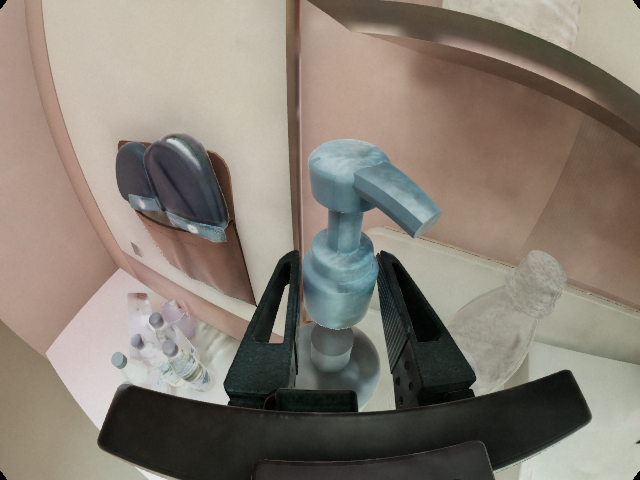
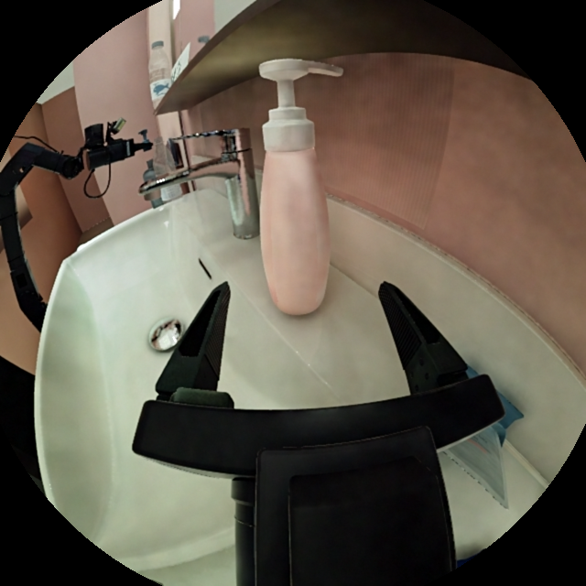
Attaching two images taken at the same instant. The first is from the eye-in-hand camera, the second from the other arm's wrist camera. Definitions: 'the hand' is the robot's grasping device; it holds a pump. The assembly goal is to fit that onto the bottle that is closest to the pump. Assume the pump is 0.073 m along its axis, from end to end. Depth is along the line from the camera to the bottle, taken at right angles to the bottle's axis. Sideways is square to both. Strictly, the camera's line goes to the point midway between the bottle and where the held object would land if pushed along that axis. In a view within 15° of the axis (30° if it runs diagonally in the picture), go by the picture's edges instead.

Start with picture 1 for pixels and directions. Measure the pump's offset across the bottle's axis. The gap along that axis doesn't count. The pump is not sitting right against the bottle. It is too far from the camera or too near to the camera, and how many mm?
Too far from the camera, by 2 mm.

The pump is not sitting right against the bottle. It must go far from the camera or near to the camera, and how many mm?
Near to the camera, by 2 mm.

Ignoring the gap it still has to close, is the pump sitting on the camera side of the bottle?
No
